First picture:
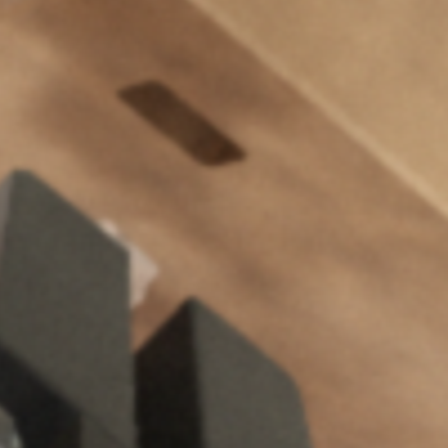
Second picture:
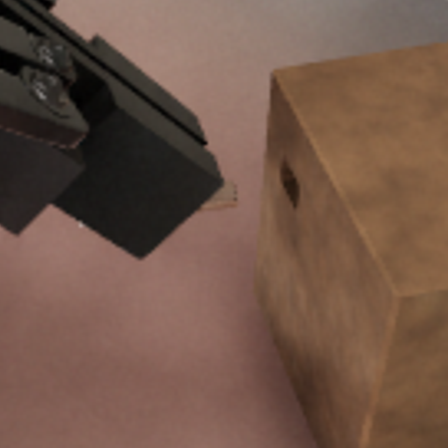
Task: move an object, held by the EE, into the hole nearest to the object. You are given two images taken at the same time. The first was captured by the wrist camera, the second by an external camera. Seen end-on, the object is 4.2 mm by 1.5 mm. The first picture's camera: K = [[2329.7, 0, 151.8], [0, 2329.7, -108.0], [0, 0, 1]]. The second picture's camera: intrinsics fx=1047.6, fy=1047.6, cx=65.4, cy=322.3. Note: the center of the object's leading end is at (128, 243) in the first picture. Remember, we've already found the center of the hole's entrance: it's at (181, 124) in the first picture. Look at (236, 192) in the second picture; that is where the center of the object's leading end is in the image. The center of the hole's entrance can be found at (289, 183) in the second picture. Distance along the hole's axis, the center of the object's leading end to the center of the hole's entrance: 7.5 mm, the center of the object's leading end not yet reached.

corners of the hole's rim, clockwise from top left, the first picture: (111, 92), (156, 78), (252, 157), (205, 168)
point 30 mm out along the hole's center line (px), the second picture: (70, 219)
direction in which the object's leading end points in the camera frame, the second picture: [0.99, -0.13, -0.02]
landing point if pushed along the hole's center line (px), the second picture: (290, 183)
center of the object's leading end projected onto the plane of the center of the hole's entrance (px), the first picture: (188, 128)
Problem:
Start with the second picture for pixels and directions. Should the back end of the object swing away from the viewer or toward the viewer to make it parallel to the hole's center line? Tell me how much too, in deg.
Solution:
5° toward
